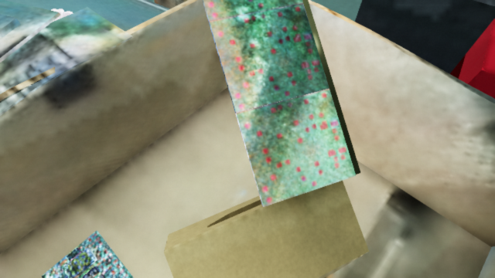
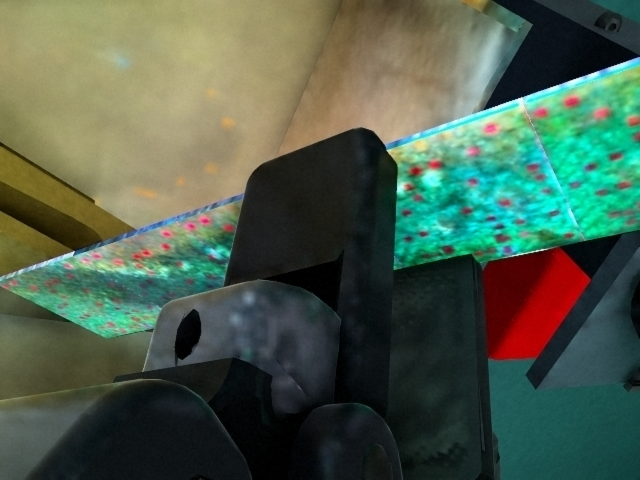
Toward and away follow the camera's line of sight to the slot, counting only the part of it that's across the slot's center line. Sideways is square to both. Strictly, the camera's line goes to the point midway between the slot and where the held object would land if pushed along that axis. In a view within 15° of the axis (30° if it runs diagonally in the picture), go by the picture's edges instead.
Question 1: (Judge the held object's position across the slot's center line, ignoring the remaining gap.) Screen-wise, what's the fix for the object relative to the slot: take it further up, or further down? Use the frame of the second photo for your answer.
Take it further up on the screen.
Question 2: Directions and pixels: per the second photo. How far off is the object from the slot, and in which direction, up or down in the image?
23.9 mm down
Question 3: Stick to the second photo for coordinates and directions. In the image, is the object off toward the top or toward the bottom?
Bottom
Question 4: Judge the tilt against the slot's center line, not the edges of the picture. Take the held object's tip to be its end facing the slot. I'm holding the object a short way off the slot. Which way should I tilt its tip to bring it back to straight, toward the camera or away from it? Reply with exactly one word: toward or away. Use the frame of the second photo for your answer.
away
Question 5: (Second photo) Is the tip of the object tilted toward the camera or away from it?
toward
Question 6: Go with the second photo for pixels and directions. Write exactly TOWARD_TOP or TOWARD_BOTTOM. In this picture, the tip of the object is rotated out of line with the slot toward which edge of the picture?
TOWARD_TOP
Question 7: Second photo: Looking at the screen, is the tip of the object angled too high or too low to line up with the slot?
Too high
